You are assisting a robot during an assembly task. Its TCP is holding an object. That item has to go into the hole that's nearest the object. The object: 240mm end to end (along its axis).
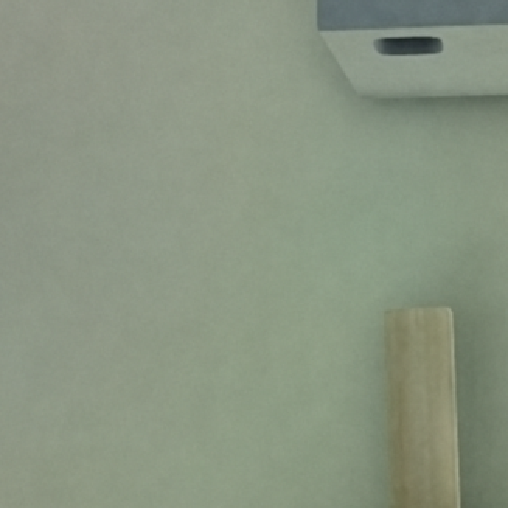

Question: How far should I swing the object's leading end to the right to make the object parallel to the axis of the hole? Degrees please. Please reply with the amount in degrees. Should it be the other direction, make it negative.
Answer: 1

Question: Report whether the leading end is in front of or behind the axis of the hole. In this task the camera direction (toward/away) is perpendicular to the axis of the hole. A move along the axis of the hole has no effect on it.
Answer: In front
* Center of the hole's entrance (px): (408,46)
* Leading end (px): (417,308)
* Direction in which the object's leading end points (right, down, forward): [-0.04, -0.99, 0.10]
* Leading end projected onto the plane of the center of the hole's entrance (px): (412,40)
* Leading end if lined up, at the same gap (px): (413,308)
